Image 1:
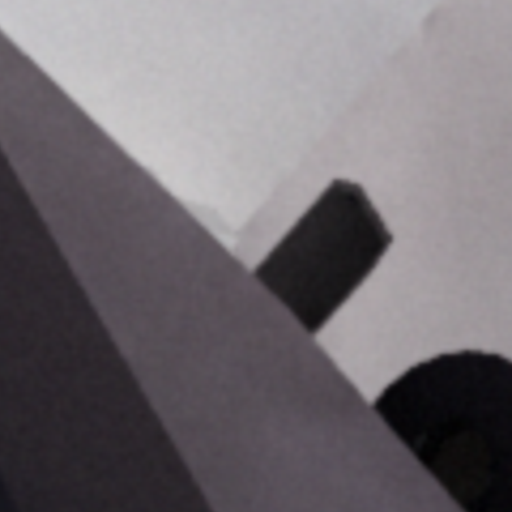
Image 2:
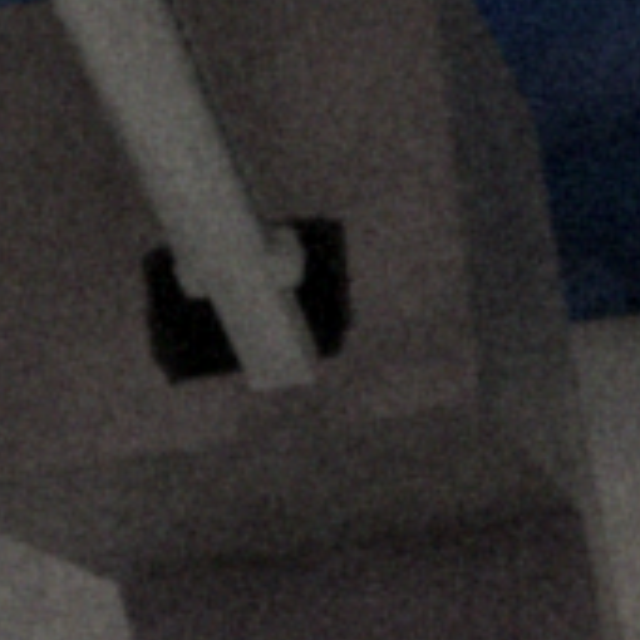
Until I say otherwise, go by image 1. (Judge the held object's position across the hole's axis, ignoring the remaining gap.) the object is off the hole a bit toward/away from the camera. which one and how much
away, 6.4 mm
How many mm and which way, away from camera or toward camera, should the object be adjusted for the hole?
6.4 mm toward the camera.
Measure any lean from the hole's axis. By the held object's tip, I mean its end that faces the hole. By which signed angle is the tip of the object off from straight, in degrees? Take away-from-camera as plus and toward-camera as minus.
+22.0°
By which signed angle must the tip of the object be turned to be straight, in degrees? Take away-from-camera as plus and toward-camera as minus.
-22.0°
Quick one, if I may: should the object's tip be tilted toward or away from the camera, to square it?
Toward
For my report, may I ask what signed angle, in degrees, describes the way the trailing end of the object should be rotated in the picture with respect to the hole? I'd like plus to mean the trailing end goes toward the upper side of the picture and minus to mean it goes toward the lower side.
+8.6°
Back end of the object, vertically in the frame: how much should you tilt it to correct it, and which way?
8.6°, up
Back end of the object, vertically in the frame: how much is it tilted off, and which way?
8.6°, down
